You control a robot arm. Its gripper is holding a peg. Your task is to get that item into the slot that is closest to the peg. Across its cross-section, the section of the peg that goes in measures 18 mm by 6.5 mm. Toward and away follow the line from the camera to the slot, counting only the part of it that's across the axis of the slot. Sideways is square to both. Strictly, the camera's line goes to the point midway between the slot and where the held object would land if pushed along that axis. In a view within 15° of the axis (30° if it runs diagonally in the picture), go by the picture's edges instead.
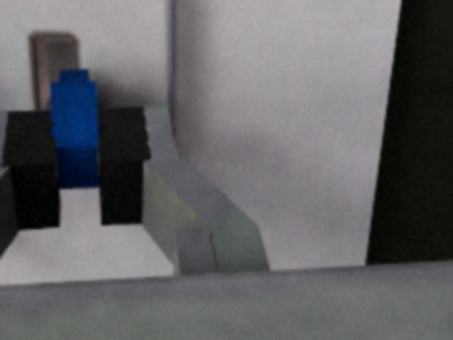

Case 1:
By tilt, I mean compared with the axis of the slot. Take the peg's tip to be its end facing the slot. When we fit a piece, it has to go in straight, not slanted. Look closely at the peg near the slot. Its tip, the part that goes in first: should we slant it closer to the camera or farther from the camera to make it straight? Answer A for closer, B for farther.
A
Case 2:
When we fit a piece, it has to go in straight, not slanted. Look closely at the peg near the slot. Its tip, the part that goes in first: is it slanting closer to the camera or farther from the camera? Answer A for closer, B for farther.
B
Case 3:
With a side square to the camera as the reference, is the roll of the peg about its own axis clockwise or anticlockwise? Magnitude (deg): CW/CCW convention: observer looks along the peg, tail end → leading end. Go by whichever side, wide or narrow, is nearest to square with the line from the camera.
Anticlockwise, 3°
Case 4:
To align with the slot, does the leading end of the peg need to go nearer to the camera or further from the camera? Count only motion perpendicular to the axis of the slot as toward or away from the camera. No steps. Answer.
Nearer
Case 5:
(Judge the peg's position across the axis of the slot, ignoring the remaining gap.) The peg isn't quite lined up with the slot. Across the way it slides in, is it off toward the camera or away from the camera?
away
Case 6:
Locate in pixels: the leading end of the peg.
(76, 105)
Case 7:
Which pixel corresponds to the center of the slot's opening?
(55, 79)
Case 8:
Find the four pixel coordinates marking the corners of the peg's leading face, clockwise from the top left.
(59, 69), (88, 68), (92, 138), (64, 140)
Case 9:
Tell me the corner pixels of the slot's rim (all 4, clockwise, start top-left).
(33, 37), (71, 38), (76, 119), (39, 118)
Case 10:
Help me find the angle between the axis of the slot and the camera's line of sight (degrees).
29°
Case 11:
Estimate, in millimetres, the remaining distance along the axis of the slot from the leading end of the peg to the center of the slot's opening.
2.1 mm
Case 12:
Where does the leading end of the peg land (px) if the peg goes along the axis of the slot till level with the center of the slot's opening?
(77, 100)
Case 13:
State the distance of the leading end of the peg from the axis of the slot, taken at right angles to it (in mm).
7.2 mm
